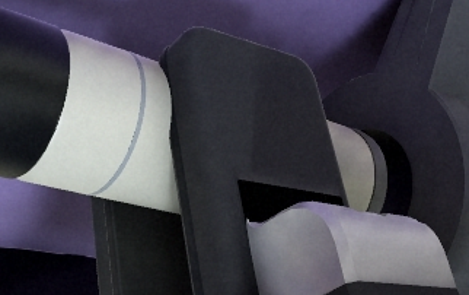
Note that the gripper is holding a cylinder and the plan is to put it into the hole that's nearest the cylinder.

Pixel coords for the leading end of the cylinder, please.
(344, 188)

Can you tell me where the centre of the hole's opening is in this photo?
(363, 189)

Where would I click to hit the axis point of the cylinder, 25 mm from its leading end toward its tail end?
(214, 152)

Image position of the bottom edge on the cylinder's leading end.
(330, 246)

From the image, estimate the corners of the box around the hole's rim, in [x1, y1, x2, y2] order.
[318, 129, 412, 252]

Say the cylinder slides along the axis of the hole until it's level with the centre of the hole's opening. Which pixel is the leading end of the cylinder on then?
(374, 194)

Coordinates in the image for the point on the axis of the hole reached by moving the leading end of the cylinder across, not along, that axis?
(332, 183)

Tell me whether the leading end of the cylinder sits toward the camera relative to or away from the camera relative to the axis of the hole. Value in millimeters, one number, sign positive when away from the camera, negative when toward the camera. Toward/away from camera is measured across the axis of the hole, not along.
-2.7

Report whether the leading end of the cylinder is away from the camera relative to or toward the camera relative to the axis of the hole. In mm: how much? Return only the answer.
Toward, 2.7 mm

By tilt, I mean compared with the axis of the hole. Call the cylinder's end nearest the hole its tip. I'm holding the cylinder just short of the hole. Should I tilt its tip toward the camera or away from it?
Away from the camera.

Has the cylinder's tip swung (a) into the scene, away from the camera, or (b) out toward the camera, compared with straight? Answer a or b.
b

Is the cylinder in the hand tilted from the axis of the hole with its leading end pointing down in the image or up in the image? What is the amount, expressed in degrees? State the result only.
Down, 3°

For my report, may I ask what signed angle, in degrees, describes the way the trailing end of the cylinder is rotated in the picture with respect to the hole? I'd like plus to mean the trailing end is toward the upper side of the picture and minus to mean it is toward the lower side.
+3°
